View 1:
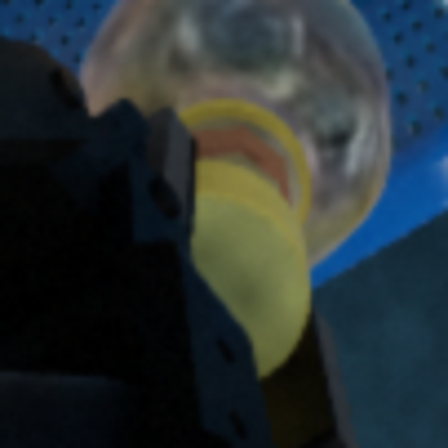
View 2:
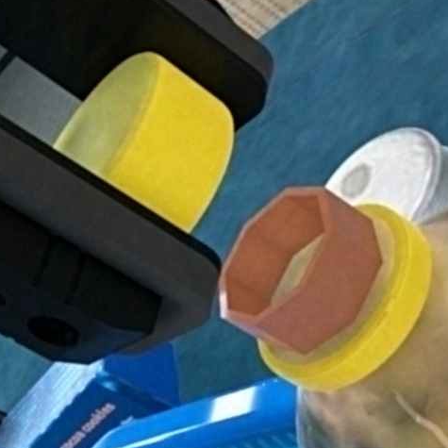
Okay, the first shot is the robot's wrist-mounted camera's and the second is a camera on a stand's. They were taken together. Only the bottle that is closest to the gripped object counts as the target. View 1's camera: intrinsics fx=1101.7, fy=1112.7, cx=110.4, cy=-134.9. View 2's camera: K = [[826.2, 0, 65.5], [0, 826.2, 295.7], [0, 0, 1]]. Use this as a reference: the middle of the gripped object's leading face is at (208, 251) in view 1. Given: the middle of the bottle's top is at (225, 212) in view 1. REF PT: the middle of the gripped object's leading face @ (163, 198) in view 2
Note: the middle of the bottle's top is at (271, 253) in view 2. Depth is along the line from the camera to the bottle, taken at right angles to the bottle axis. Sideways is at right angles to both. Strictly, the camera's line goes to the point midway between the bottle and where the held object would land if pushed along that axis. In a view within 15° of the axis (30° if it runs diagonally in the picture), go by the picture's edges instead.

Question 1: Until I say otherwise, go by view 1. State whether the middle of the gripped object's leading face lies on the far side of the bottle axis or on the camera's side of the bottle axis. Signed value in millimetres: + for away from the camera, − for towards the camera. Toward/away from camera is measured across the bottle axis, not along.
-2

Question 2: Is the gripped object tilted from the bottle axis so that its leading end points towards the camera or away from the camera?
Towards
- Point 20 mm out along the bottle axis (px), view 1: (221, 263)
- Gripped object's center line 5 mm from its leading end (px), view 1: (207, 266)
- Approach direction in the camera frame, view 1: [0.13, -0.08, 0.99]
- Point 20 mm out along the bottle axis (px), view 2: (164, 185)
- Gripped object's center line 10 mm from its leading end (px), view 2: (105, 159)
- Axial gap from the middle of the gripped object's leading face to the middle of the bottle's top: 20 mm
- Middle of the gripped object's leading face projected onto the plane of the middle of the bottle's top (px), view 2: (271, 266)
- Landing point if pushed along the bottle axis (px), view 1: (213, 201)

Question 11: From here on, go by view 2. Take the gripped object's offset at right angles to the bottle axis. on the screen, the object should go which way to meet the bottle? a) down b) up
b

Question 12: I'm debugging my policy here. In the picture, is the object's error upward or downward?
Downward

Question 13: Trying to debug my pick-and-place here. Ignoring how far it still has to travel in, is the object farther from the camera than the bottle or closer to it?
Closer

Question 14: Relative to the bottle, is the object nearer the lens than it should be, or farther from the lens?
Nearer
